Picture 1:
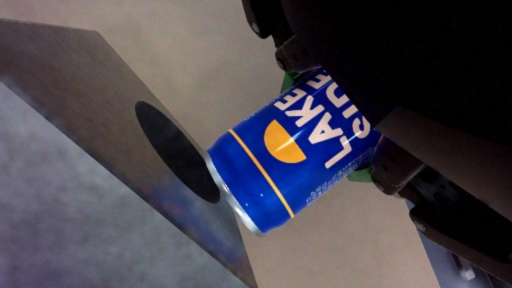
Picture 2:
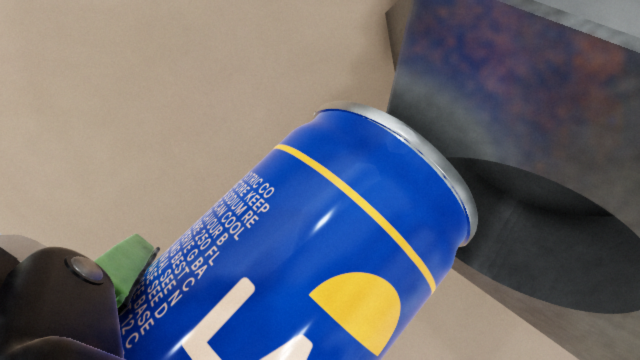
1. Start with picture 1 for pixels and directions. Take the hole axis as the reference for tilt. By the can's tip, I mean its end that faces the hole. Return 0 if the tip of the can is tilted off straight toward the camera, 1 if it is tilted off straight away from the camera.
0
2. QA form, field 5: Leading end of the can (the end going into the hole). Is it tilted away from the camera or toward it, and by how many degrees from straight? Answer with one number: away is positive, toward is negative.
-6.4°
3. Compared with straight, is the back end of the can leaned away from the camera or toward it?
Away from the camera
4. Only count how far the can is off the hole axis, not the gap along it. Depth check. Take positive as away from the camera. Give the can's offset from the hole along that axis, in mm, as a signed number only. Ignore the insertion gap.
+12.0
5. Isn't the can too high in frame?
No
